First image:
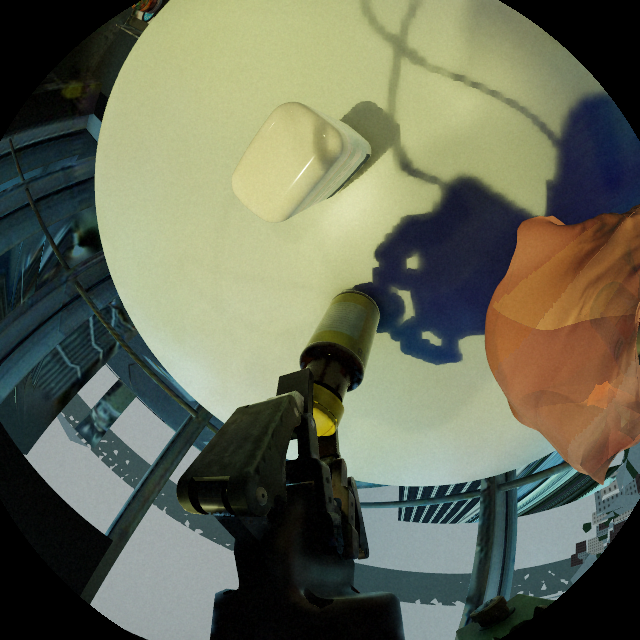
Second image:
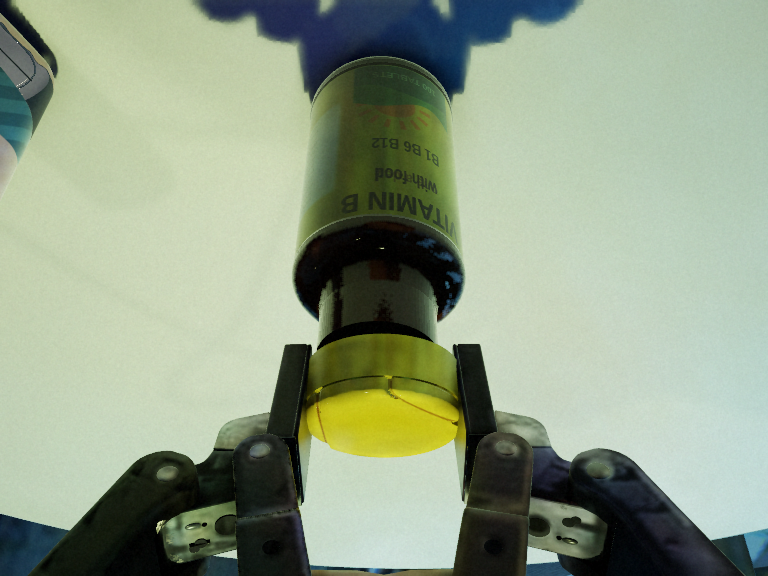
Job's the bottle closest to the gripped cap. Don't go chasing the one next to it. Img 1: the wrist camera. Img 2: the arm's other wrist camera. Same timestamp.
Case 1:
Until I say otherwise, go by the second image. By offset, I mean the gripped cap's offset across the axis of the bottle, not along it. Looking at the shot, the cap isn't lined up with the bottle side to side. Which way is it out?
Right
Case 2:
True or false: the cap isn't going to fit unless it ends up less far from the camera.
True
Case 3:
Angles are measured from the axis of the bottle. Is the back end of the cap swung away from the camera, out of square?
Yes
